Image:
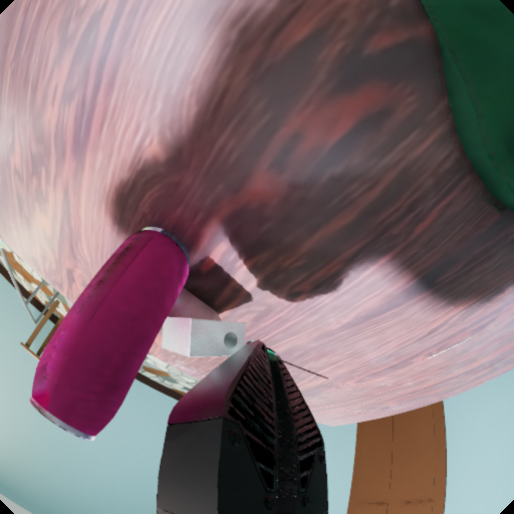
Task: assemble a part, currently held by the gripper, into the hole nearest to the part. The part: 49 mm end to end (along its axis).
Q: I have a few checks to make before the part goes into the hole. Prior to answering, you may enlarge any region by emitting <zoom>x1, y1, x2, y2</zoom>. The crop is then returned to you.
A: <zoom>200, 270, 320, 390</zoom>
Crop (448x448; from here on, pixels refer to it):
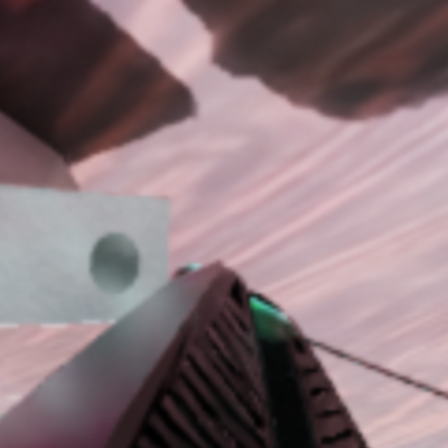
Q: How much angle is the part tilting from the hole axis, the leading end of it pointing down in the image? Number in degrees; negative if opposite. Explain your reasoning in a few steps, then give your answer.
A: Leading end at (187, 286)
30 mm back along its center line: (340, 354)
If it were straight, that would be at (365, 304)
The difference has a component of 51.6 px down in the image
At about 8.82 px/mm, that's 51.6 / 8.82 = 5.9 mm
Its rear end leans asin(5.9 / 30) = 11° that way, so its leading end points up in the image
So: -11
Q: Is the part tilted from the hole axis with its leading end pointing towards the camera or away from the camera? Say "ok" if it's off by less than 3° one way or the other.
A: away
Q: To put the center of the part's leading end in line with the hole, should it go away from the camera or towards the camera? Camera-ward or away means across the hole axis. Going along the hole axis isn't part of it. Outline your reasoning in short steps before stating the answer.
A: Leading end at (187, 286), hole at (115, 263)
Gap along the axis ≈ 9.9 mm
Pushed straight in, it lands at (141, 281)
Its miss has a component of 27.5 px away from the camera
Scale that way ≈ 5.52 px/mm
Offset = 27.5 / 5.52 = 5.0 mm
So: towards
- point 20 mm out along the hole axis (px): (213, 274)
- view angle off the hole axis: 38°
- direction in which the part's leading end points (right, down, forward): [-0.58, 0.03, 0.81]
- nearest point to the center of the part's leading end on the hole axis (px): (161, 268)
